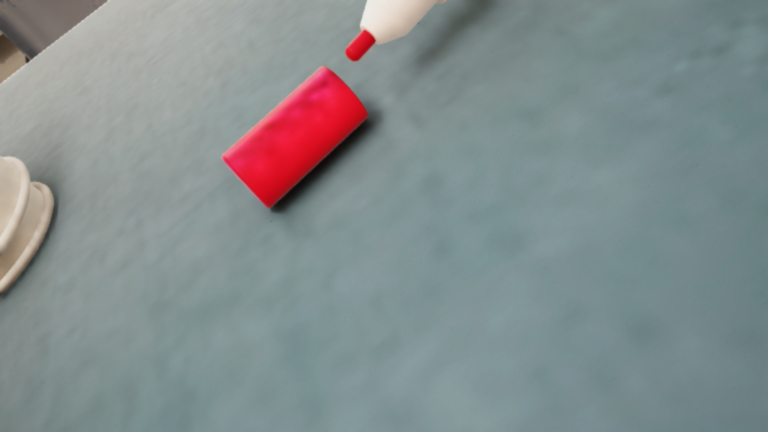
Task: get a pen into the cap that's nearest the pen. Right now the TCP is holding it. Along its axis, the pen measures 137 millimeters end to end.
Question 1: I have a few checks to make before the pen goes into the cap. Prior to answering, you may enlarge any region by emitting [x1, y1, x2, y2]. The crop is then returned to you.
[280, 0, 480, 200]
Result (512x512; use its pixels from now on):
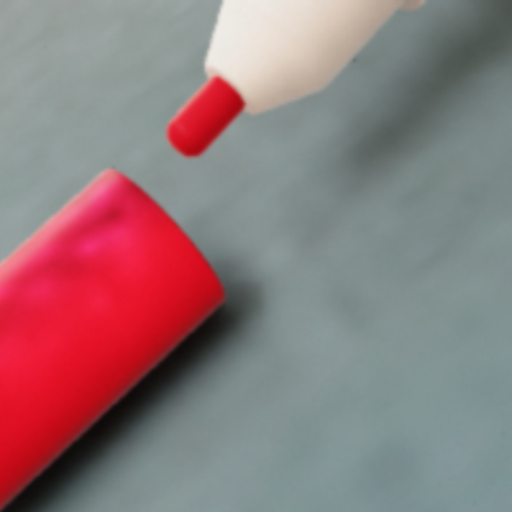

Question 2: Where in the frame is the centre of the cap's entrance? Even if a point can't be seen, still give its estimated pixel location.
x=167, y=234

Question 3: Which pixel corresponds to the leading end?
x=176, y=148

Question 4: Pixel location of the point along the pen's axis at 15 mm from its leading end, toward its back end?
x=290, y=24

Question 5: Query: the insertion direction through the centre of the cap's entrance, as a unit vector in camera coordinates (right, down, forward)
[-0.72, 0.68, -0.10]

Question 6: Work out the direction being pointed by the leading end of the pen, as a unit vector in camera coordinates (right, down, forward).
[-0.66, 0.74, -0.10]

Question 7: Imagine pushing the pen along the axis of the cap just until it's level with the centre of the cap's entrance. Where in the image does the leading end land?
x=134, y=186

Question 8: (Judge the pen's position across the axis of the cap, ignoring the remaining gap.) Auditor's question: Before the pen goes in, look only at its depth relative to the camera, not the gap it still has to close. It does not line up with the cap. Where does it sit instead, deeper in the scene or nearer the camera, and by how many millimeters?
Nearer the camera, 4 mm

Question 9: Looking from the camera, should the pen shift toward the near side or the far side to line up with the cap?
Far side

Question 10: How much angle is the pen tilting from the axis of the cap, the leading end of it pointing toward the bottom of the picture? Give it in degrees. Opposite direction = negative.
5

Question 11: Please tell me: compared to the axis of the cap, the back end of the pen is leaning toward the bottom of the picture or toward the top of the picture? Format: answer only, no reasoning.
Up

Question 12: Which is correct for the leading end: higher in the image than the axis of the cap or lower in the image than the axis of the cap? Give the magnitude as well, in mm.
Higher, 5 mm

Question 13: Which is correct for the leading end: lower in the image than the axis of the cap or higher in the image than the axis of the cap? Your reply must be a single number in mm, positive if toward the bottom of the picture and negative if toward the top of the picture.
-5
